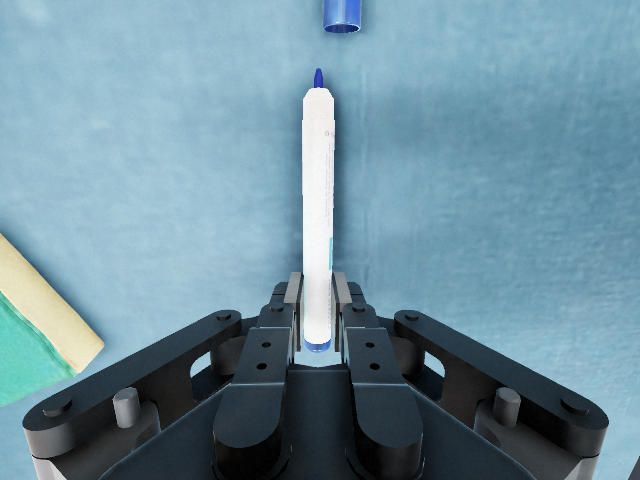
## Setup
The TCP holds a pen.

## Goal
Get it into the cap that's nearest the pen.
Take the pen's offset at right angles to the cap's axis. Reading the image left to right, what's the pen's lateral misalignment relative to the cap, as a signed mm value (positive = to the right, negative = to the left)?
-9.1 mm
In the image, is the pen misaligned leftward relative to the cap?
Yes
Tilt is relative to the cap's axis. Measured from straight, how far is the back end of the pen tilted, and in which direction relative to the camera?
7°, toward the camera
